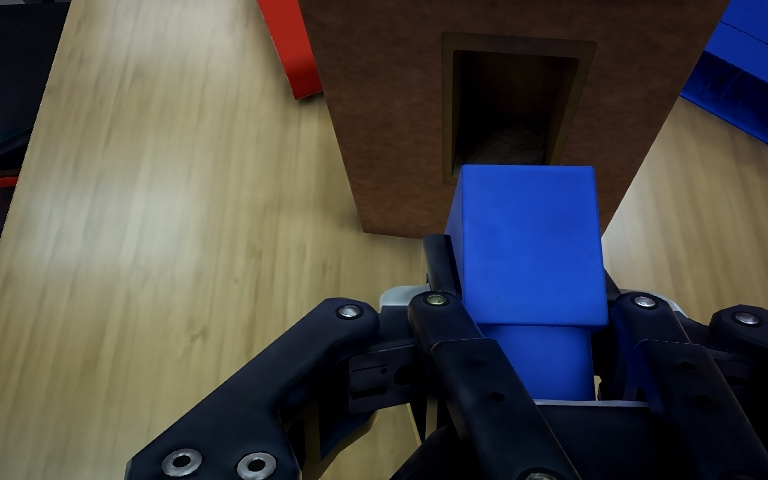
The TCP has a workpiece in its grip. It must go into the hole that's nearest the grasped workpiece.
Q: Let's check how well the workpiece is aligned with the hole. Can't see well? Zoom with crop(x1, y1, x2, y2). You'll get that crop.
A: crop(250, 0, 720, 470)
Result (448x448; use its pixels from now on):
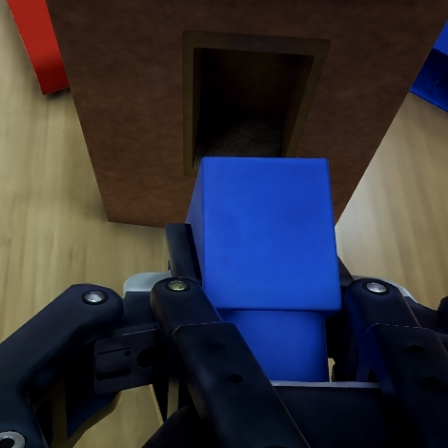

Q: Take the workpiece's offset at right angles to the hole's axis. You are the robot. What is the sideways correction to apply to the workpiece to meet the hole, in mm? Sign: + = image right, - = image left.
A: -2.7 mm

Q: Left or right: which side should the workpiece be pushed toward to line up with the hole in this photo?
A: left

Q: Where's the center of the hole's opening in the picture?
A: x=242, y=121

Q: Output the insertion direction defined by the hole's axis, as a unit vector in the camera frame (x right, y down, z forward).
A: [0.17, -0.90, 0.41]

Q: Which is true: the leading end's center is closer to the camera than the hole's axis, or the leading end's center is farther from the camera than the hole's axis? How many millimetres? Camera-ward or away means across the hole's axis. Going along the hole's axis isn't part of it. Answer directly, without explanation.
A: 0.7 mm closer

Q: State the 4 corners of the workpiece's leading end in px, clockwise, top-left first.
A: x=201, y=155, x=329, y=157, x=271, y=235, x=182, y=234

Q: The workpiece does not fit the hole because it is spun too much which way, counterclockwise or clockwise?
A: clockwise

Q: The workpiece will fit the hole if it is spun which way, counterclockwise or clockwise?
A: counterclockwise

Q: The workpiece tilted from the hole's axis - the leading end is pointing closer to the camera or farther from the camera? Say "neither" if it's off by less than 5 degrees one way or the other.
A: closer

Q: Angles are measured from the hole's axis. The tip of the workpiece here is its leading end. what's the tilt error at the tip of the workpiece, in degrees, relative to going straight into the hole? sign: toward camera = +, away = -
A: +7°

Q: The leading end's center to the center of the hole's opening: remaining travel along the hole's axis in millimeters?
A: 29.8 mm

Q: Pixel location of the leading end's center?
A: x=242, y=202

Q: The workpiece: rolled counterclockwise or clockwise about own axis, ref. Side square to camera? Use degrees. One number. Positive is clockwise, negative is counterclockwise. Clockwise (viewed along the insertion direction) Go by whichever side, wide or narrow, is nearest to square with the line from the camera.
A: 11

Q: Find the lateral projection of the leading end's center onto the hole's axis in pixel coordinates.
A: x=233, y=203

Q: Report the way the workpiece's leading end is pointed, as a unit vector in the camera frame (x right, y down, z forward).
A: [0.02, -0.95, 0.32]

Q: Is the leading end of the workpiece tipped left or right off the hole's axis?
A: left

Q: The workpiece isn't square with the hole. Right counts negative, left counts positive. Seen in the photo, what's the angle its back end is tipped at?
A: -8°

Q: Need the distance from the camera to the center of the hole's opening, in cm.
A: 19.1 cm
